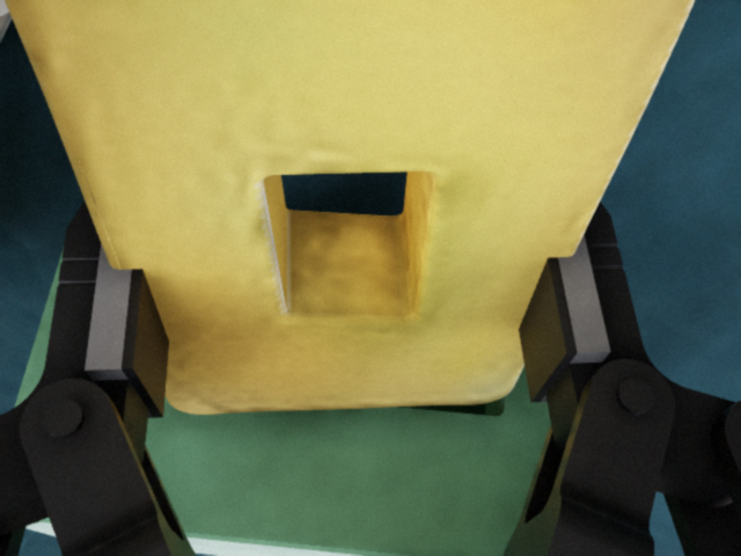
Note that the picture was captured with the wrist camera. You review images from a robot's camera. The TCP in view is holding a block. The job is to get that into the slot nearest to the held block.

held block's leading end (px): (341, 360)
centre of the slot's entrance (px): (343, 339)
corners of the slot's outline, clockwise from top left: (197, 269), (507, 295), (504, 416), (172, 386)
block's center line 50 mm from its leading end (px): (345, 220)
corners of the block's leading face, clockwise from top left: (197, 317), (476, 309), (493, 406), (189, 418)
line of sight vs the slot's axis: 21°
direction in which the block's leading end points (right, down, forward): [-0.05, 0.56, 0.83]
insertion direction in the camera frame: [0.01, 0.43, 0.91]
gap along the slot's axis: 10.1 mm
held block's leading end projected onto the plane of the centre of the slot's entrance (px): (343, 374)
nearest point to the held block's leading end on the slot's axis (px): (341, 324)
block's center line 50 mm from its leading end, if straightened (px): (325, 261)

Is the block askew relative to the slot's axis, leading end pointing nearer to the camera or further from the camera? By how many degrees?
nearer, 8°

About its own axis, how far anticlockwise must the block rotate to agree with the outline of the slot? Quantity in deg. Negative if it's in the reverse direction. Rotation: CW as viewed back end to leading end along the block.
-9

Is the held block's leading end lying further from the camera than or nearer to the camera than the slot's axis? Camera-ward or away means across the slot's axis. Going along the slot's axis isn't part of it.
nearer

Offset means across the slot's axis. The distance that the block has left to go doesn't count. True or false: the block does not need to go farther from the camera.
False

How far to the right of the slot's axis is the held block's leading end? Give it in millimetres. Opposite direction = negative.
-1.2

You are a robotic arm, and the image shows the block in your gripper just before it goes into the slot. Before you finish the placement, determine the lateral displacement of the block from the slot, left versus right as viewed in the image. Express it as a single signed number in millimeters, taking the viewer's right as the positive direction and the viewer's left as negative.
-1.2 mm

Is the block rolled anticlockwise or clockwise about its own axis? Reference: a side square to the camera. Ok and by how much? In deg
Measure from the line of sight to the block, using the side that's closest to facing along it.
anticlockwise, 4°

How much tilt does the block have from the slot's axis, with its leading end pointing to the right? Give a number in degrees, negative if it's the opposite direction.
-5
